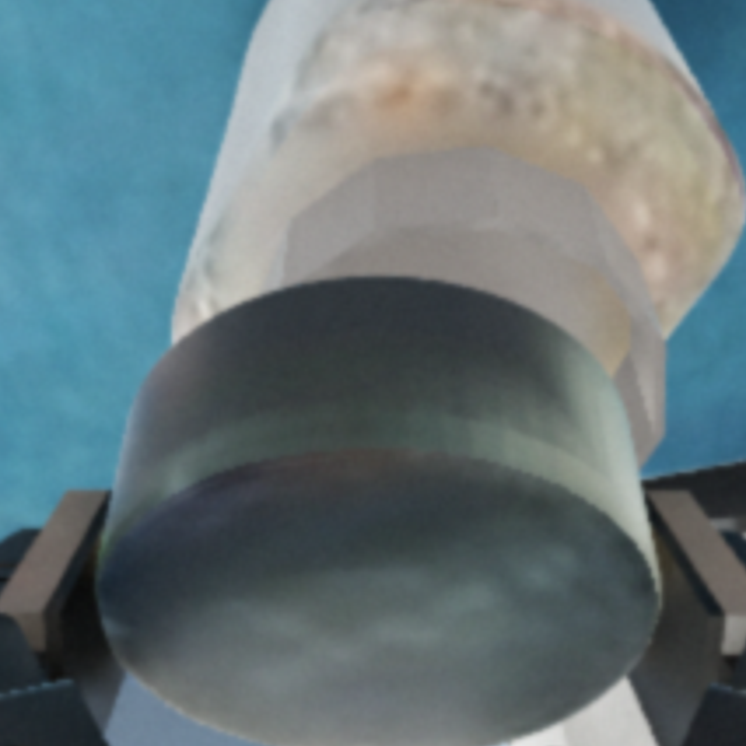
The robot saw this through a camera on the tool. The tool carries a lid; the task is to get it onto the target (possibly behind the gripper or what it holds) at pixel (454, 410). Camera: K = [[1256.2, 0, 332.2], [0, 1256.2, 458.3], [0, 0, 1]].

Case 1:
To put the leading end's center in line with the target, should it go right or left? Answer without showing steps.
right
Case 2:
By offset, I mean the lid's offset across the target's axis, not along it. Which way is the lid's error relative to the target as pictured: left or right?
Left
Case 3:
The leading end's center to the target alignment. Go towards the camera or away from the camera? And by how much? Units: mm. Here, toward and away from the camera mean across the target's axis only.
away, 1 mm
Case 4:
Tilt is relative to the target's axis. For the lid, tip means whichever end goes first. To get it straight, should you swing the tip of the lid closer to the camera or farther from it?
farther
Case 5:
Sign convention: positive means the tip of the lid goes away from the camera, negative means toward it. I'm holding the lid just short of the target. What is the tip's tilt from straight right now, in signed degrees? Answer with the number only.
-12
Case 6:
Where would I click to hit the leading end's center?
(376, 464)
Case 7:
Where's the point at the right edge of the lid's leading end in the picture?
(629, 456)
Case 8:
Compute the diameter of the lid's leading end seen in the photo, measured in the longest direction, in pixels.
503 px
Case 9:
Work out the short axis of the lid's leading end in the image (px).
330 px
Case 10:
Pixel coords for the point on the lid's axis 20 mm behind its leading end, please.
(377, 600)
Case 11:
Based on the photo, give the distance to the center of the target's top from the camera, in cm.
16.3 cm
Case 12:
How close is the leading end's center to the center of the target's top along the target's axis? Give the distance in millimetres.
12 mm
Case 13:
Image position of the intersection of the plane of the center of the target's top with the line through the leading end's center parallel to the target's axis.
(377, 409)
